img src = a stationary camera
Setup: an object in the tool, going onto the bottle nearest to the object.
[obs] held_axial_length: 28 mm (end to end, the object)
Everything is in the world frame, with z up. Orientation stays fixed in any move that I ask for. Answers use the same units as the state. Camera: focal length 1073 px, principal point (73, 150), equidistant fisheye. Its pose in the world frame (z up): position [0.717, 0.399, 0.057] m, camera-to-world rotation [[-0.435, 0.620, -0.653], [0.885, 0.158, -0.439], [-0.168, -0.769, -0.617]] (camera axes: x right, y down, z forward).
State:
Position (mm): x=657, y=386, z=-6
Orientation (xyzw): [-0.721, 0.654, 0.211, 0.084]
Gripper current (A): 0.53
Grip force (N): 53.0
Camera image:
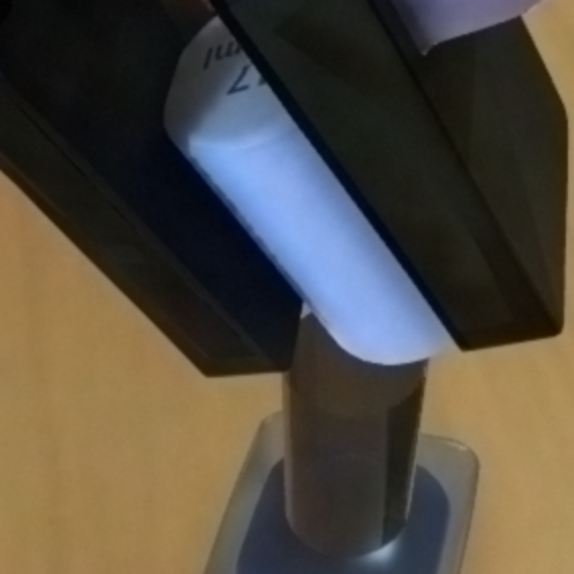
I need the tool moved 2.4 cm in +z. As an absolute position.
x=657, y=386, z=18
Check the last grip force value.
53.0 N
